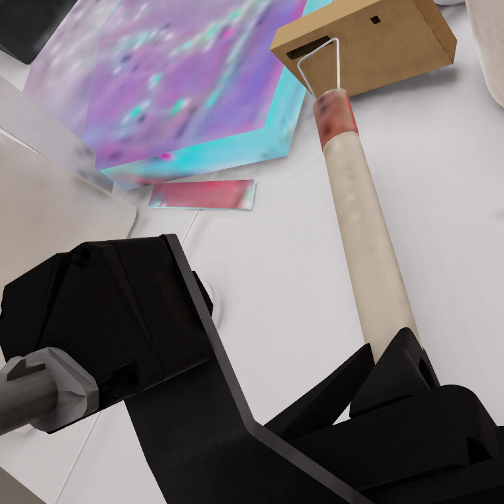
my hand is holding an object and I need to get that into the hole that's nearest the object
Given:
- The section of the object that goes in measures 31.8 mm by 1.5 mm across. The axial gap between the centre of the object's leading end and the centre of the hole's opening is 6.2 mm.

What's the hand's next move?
Tilt the object's rear end 18 degrees left and 17 degrees to the far side, pivoting on its leading end. Twist it 4 degrees counterclockwise, as seen from its rear end. Move the object 5.1 mm left and 8.3 mm to the far side. Then slide it straight in.
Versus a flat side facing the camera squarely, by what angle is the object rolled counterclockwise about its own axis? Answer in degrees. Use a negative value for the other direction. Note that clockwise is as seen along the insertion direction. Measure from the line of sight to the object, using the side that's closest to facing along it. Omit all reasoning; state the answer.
20
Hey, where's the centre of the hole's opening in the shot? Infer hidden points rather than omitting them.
x=308, y=48
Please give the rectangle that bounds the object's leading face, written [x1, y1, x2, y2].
[298, 36, 335, 61]
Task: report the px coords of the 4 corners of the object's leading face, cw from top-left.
x=298, y=60, x=334, y=36, x=335, y=37, x=299, y=61
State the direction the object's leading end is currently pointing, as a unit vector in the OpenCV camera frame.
[-0.13, -0.77, 0.62]
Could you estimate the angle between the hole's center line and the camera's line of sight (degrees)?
47 degrees
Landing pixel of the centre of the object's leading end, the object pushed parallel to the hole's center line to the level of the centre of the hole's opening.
x=318, y=42
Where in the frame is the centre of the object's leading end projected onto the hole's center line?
x=306, y=55
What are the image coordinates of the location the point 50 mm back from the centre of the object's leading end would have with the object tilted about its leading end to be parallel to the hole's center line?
x=297, y=109
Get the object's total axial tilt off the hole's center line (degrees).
25 degrees
